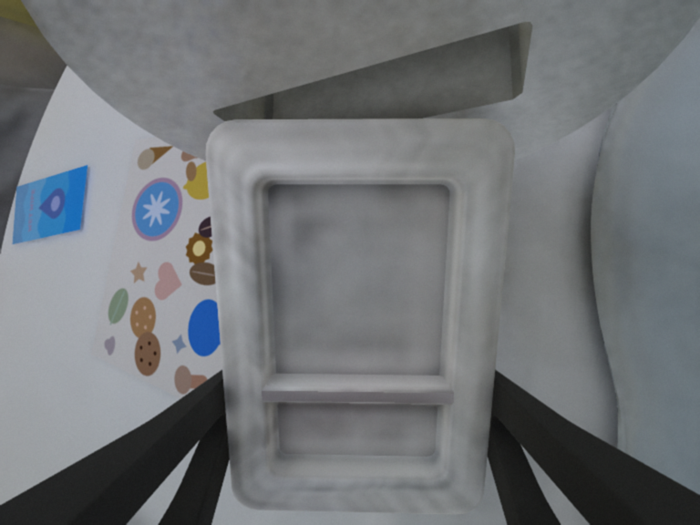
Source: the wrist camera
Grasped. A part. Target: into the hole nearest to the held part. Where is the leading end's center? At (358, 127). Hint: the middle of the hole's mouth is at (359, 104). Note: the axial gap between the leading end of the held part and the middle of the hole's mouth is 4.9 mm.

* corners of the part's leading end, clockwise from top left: (214, 118), (506, 117), (473, 134), (245, 135)
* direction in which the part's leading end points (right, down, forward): [0.00, -0.98, -0.19]
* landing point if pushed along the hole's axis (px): (358, 110)
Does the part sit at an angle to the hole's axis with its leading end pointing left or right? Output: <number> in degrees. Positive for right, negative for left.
0
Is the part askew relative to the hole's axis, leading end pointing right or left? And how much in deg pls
0 degrees
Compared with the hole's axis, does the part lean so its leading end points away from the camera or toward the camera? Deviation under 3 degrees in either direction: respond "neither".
toward
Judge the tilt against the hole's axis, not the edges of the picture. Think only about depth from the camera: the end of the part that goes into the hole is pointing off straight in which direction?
Toward the camera
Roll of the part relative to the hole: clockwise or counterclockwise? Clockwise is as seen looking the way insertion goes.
clockwise
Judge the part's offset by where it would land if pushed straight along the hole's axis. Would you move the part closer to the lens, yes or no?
Yes
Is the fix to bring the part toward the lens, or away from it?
Toward the lens, 2.7 mm.
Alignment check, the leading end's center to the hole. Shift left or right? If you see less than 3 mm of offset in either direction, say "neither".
neither
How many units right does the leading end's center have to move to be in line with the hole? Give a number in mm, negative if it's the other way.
0.3
